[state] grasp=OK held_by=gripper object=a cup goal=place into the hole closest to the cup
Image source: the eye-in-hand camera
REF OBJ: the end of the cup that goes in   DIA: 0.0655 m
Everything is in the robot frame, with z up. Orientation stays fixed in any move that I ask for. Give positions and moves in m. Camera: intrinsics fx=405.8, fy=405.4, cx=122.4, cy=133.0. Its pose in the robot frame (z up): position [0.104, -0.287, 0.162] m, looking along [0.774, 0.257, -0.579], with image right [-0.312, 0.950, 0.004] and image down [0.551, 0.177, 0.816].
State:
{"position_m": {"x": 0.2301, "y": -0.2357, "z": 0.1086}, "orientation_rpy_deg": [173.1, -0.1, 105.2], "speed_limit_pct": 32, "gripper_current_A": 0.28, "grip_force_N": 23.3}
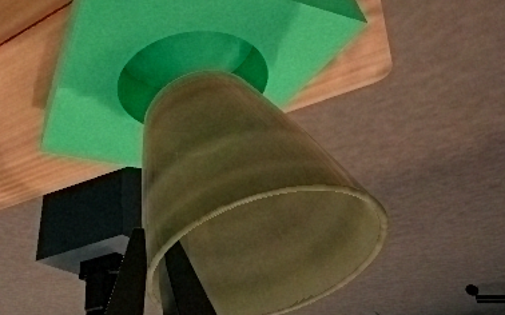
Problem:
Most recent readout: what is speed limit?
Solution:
32%
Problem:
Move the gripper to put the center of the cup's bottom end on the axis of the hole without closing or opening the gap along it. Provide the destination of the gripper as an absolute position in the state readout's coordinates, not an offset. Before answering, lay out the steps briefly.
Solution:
Now at {"x": 0.2301, "y": -0.2357, "z": 0.1086}
Move by {"x": -0.0085, "y": -0.0072, "z": 0.0000}
x: 0.2301 - 0.0085 = 0.2216
y: -0.2357 - 0.0072 = -0.2429
z: 0.1086 + 0.0000 = 0.1086
So: {"x": 0.2216, "y": -0.2429, "z": 0.1086}
